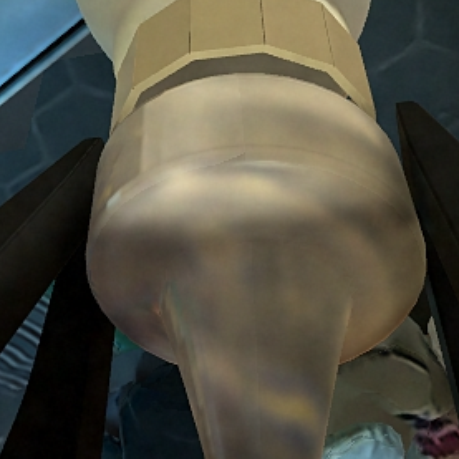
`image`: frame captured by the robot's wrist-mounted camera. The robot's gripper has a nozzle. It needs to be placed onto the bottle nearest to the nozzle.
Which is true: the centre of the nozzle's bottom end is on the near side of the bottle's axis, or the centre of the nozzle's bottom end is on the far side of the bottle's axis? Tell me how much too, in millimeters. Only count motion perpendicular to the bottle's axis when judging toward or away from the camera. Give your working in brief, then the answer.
Leading end at [247, 182], bottle at [244, 150]
Gap along the axis ≈ 2.4 mm
Pushed straight on, it lands at [246, 169]
Its miss has a component of 19.6 px to the far side
Scale that way ≈ 4.87 px/mm
Offset = 19.6 / 4.87 = 4.0 mm
=> far side, 4.0 mm
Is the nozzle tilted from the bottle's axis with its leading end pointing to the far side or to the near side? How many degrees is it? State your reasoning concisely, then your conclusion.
If it were straight, the nozzle would be seen about 48° from end-on
It's seen about 48° from end-on
Its rear end leans 48 - 48 = 0°
=> 0°
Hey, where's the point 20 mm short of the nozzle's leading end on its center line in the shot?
[245, 305]
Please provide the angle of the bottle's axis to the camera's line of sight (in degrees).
46°
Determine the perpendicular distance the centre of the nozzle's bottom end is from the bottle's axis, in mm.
4.0 mm
